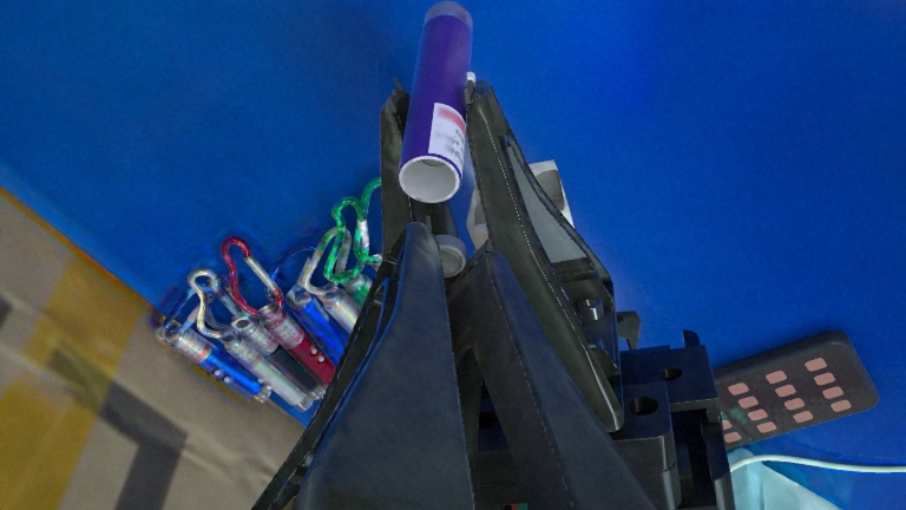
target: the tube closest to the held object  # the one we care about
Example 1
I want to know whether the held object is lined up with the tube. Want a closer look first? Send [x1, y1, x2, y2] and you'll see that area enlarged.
[340, 120, 520, 300]
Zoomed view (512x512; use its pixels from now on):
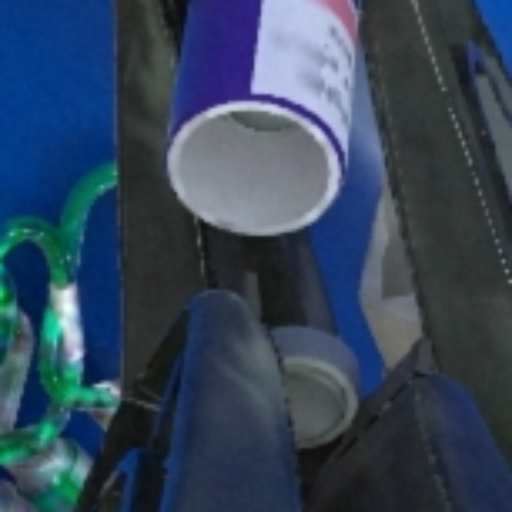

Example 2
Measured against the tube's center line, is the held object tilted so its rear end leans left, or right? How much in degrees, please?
right, 3°

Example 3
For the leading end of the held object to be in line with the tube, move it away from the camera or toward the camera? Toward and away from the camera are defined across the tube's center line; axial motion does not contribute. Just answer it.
toward

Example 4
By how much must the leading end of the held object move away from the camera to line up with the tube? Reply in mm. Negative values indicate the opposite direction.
-3

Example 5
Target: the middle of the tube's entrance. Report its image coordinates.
(254, 169)

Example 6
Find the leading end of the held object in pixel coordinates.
(294, 372)

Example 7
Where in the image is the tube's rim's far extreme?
(249, 227)

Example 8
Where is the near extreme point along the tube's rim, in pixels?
(258, 108)

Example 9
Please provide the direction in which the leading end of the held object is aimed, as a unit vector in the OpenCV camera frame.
[-0.01, -0.68, 0.74]

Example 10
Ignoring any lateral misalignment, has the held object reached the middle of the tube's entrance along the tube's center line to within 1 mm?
no

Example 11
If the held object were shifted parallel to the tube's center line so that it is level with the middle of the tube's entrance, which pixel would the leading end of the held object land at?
(306, 206)
